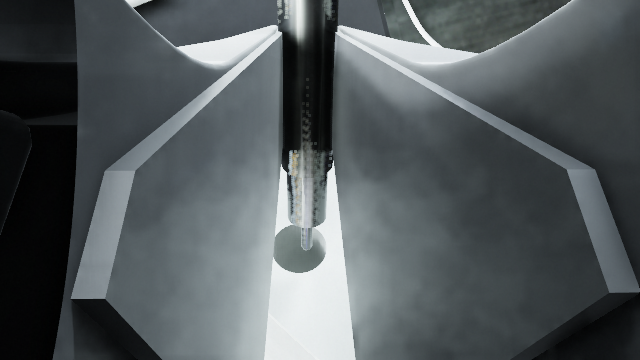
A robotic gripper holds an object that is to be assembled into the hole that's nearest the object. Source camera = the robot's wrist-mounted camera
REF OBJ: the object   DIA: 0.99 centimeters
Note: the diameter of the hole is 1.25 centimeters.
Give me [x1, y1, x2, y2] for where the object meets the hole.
[220, 80, 470, 330]
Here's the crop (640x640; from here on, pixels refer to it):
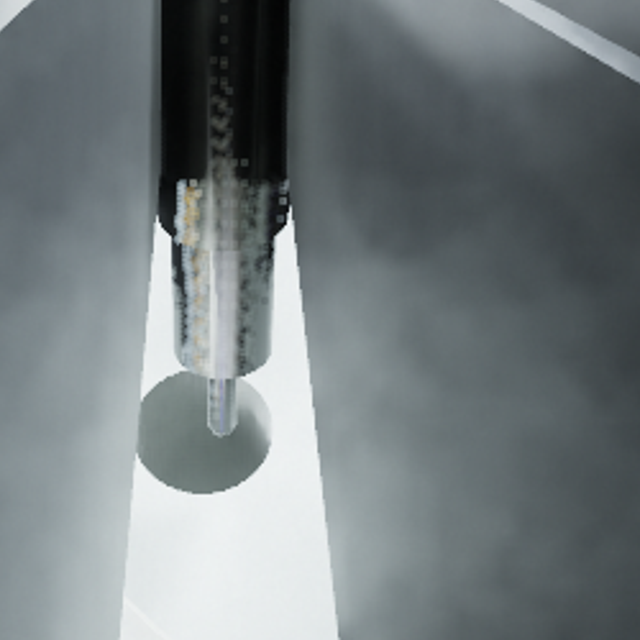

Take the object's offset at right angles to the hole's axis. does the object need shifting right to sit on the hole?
no

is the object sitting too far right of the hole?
yes

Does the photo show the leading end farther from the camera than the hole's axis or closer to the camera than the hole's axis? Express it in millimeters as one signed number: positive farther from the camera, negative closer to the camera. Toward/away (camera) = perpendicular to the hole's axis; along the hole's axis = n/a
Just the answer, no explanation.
-3

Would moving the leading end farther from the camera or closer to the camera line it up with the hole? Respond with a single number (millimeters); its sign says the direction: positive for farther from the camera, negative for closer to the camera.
3

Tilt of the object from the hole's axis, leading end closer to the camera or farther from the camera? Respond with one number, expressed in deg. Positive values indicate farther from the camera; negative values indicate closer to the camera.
-20

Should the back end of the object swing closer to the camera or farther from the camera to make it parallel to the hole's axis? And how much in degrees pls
closer, 20°

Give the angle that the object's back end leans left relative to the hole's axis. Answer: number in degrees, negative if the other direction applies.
-1
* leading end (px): x=222, y=432
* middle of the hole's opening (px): x=202, y=429
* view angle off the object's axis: 47°
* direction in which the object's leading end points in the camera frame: [-0.02, 0.81, 0.59]
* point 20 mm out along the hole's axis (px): x=198, y=308
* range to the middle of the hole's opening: 12.8 cm
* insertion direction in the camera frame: [-0.02, 0.56, 0.83]
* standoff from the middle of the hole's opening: 6 mm
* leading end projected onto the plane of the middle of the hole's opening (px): x=222, y=463
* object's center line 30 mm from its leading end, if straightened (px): x=220, y=223
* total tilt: 20°
